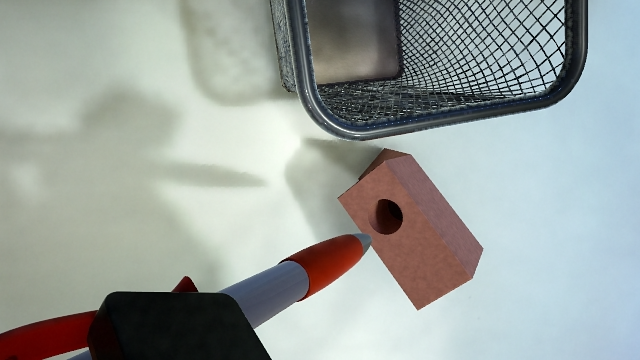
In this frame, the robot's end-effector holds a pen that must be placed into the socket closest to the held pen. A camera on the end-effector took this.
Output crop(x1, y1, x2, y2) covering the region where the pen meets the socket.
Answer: crop(290, 170, 420, 300)
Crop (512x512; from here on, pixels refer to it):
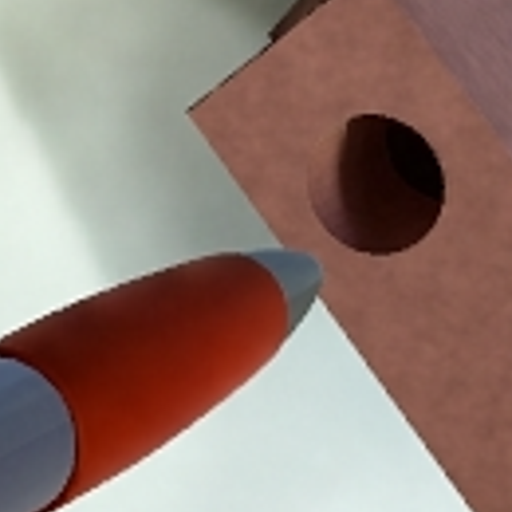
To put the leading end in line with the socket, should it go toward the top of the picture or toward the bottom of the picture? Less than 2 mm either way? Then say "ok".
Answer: up
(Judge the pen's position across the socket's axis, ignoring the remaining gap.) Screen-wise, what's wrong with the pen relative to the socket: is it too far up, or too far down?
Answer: It's too far down on the screen.
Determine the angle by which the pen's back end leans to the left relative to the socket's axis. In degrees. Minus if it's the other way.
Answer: 0.0
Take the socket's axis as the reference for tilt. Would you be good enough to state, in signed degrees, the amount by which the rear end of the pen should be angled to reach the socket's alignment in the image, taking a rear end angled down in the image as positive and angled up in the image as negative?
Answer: +3.0°
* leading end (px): (302, 274)
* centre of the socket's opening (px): (374, 184)
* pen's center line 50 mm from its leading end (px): (45, 413)
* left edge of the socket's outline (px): (306, 178)
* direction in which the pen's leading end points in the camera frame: [0.43, -0.06, 0.90]
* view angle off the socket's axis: 20.5°
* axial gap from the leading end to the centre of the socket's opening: 24.5 mm
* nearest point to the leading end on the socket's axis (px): (294, 234)
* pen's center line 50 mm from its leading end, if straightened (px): (45, 452)
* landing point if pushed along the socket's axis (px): (381, 219)
